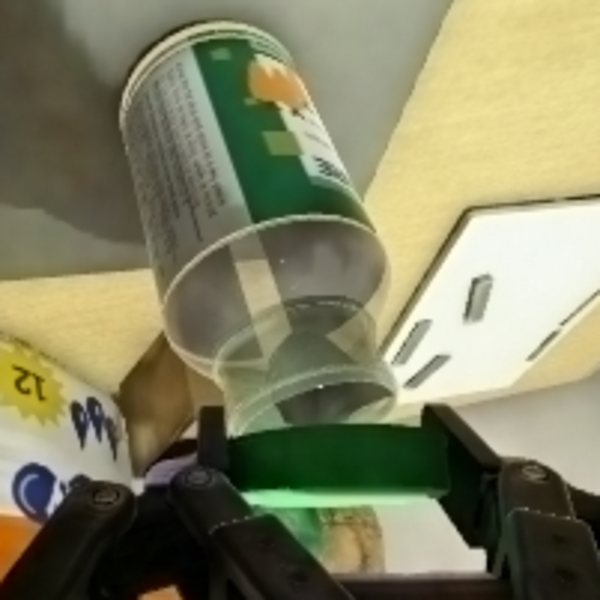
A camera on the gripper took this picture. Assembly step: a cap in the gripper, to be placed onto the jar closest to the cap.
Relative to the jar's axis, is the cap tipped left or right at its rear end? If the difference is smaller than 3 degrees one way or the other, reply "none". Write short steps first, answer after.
Leading end at (328, 446)
10 mm back along its center line: (331, 483)
If it were straight, that would be at (340, 481)
The difference has a component of 9.6 px left
At about 3.84 px/mm, that's 9.6 / 3.84 = 2.5 mm
Its rear end leans asin(2.5 / 10) = 14° that way, so its leading end points right
Final answer: Left
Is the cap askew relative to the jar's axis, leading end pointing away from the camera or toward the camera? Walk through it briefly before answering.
If it were straight, the cap would be seen about 71° from end-on
It's seen about 81° from end-on
Its rear end leans 81 - 71 = 10° away from the camera, so its leading end points toward the camera
Final answer: Toward
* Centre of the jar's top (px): (317, 423)
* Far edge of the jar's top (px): (326, 449)
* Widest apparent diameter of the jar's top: 170 px
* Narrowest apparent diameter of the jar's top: 62 px
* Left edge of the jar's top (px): (238, 448)
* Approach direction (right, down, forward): [-0.21, -0.83, 0.51]
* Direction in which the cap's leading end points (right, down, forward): [-0.01, -0.95, 0.32]
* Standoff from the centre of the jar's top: 14.7 mm
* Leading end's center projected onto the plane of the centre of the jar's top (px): (312, 398)
